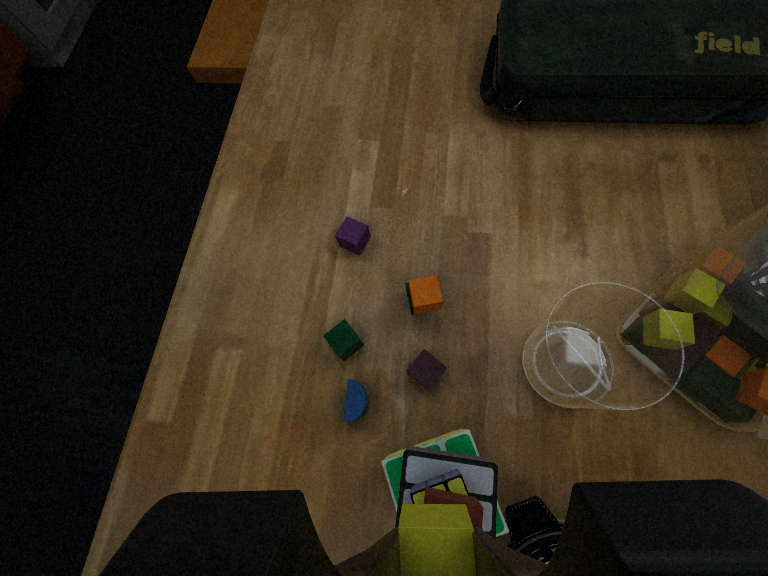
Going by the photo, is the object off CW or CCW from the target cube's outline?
It's off 11° CCW.
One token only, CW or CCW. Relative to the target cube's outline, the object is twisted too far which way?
CCW
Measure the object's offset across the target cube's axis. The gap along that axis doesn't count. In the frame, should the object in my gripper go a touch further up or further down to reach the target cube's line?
down
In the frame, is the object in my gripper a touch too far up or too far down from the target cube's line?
up
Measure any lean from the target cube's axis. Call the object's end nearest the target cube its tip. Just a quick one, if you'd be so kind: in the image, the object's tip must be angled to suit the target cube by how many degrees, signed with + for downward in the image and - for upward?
+7°
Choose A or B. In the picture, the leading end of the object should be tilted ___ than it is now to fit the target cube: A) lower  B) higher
A
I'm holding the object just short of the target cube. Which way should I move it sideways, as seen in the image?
Right.
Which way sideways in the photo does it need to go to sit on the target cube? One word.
right
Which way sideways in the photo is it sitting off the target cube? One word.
left
